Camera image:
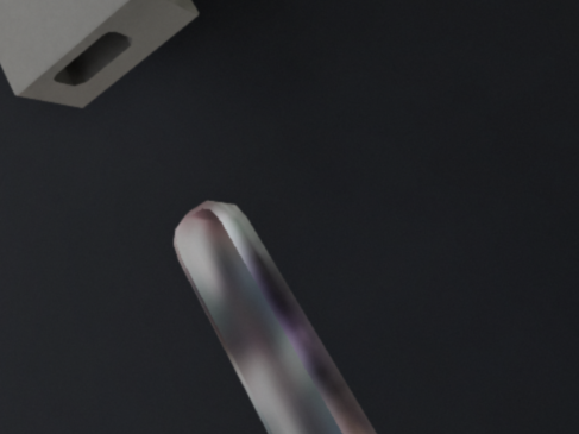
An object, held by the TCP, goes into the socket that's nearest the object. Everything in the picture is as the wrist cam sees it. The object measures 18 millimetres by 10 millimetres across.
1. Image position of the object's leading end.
(198, 212)
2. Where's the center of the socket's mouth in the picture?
(93, 60)
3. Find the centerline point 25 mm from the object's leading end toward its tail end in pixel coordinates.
(247, 302)
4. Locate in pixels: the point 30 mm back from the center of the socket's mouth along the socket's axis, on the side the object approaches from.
(145, 158)
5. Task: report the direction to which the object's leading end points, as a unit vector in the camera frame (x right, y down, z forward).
[-0.41, -0.75, 0.52]
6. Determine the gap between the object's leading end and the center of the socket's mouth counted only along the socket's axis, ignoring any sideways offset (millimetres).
47 mm
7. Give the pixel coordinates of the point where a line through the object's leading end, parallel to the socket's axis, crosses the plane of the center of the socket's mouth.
(113, 54)
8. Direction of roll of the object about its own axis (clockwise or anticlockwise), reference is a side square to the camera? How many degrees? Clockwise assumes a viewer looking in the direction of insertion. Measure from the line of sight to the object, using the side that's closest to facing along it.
anticlockwise, 31 degrees
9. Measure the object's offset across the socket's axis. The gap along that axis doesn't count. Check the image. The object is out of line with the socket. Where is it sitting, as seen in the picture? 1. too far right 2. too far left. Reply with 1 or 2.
1
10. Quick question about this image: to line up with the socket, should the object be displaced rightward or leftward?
It should be displaced leftward.
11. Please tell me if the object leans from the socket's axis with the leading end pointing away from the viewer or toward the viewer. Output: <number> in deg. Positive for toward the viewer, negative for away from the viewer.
-13
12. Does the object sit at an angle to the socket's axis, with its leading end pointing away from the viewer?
yes
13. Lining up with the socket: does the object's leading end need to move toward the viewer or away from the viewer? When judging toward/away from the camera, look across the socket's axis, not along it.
toward
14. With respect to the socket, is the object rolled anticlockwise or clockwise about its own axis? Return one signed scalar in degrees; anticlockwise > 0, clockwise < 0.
+8
